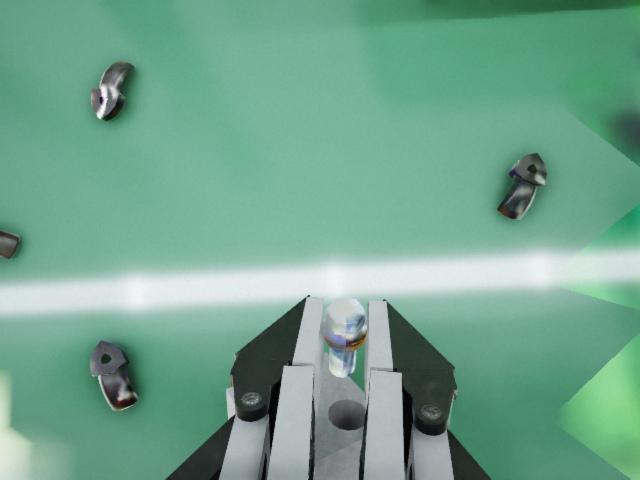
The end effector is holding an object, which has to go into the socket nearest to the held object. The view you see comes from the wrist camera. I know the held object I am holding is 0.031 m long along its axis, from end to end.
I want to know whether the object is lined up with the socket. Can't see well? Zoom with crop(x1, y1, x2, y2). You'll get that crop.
crop(240, 250, 470, 480)
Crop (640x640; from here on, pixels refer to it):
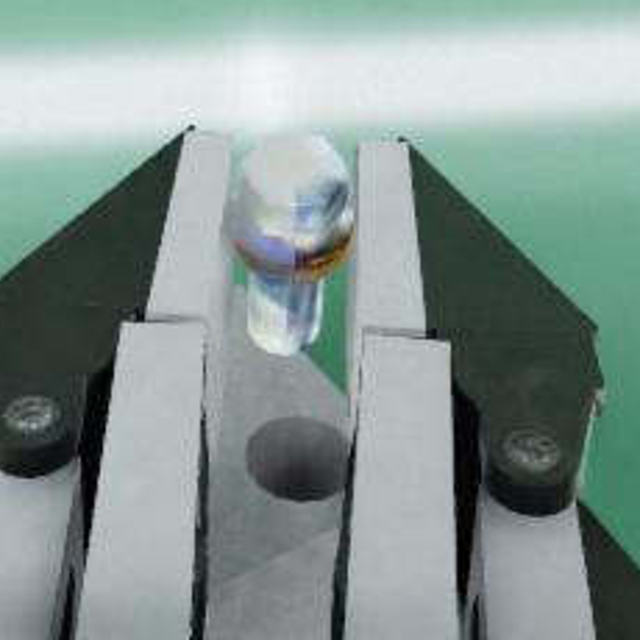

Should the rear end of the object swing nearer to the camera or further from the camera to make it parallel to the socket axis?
Further

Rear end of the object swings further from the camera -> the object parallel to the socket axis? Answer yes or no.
Yes

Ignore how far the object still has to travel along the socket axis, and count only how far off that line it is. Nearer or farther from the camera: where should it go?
nearer

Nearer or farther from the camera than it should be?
farther
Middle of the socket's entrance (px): (300, 457)
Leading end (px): (283, 328)
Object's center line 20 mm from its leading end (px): (290, 228)
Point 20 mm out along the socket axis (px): (309, 344)
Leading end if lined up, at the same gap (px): (309, 339)
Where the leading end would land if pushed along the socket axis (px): (275, 445)
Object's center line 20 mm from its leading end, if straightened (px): (292, 203)
